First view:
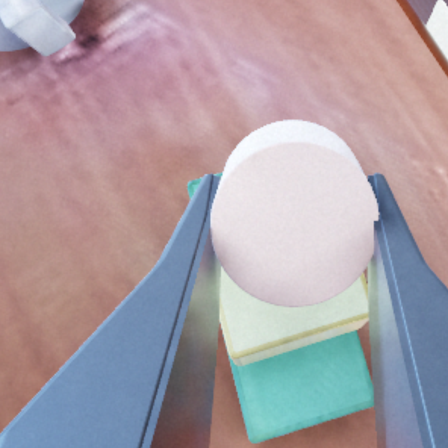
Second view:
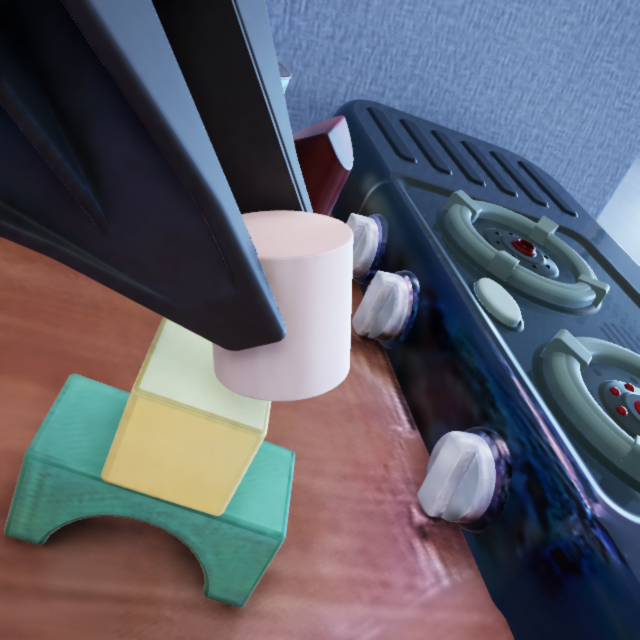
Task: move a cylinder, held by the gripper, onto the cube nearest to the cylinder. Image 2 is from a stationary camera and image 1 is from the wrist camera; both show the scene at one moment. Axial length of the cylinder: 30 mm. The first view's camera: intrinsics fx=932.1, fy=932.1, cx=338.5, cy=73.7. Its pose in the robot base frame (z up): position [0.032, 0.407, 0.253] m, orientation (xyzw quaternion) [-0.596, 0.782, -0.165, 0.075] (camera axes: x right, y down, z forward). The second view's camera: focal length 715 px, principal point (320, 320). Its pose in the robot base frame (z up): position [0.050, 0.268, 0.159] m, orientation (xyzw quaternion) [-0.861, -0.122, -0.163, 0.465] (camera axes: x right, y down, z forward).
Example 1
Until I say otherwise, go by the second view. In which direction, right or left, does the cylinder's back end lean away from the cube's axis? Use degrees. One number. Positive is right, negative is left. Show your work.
Leading end at (282, 366)
20 mm back along its center line: (280, 278)
If it were straight, that would be at (319, 292)
The difference has a component of 40.7 px left
At about 5.04 px/mm, that's 40.7 / 5.04 = 8.1 mm
Its back end leans asin(8.1 / 20) = 24° that way, so its leading end points right
Final answer: -24
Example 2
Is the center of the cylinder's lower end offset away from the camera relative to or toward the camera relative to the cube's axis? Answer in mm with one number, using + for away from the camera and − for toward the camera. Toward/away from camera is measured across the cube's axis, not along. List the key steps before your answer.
Leading end at (282, 366), cube at (212, 367)
Gap along the axis ≈ 10.6 mm
Pushed straight on, it lands at (264, 401)
Its miss has a component of 9.1 px toward the camera
Scale that way ≈ 2.84 px/mm
Offset = 9.1 / 2.84 = 3.2 mm
Final answer: -3.2
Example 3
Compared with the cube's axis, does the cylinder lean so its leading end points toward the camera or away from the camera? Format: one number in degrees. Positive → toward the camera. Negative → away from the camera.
+5
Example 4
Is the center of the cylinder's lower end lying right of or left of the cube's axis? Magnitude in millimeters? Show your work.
Leading end at (282, 366), cube at (212, 367)
Gap along the axis ≈ 10.6 mm
Pushed straight on, it lands at (264, 401)
Its miss has a component of 60.9 px right
Scale that way ≈ 4.54 px/mm
Offset = 60.9 / 4.54 = 13.4 mm
Final answer: 13.4 mm right
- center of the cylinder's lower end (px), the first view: (292, 190)
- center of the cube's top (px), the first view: (284, 268)
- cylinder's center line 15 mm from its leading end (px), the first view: (293, 206)
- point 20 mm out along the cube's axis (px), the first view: (287, 251)
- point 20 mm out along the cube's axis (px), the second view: (243, 297)
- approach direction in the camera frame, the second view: [-0.39, 0.76, 0.51]
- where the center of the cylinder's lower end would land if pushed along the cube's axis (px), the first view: (290, 202)
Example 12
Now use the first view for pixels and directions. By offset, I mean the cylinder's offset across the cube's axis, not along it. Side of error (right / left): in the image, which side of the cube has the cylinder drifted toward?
Right
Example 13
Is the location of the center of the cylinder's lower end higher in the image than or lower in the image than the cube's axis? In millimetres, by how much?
13.7 mm higher
